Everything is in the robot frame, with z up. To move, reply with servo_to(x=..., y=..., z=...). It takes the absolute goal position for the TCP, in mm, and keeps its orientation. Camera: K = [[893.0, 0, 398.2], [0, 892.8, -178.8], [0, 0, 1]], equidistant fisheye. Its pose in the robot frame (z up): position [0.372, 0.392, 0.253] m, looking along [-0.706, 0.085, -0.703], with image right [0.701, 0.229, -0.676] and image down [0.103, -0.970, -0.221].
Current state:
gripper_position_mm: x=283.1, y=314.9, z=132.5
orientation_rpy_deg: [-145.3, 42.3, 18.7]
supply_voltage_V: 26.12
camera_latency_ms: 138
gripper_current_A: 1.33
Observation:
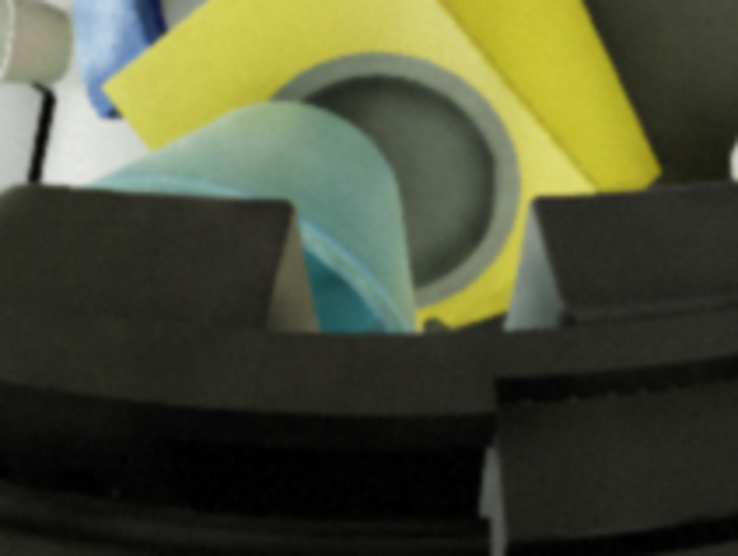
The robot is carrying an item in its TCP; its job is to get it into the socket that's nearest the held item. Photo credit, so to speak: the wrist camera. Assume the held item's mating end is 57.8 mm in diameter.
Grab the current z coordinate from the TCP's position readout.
132.5
